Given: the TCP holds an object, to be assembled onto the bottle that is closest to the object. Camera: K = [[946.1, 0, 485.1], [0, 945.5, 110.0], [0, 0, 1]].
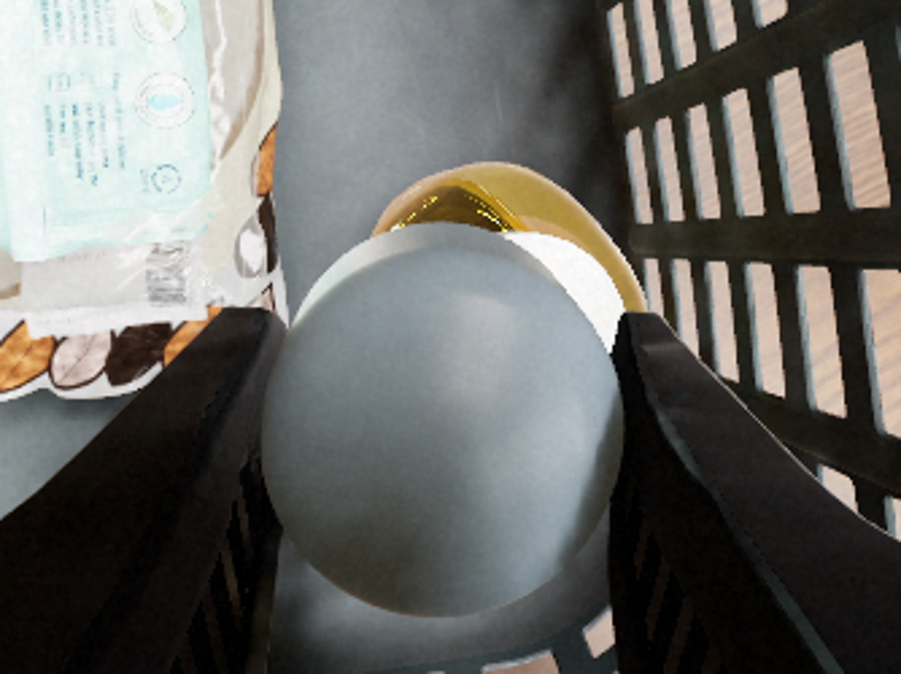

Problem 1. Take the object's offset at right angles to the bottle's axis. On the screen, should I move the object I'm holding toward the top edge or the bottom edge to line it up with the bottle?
top

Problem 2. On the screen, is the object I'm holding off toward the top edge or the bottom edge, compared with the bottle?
bottom

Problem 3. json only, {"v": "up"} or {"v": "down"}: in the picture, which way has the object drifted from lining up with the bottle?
{"v": "down"}

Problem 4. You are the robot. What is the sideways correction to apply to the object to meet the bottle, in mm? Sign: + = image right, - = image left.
+12.4 mm

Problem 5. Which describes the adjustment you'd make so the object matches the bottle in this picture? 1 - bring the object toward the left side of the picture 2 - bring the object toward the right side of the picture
2

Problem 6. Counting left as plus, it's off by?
12.4 mm

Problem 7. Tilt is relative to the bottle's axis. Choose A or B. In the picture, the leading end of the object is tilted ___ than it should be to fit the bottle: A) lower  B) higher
B
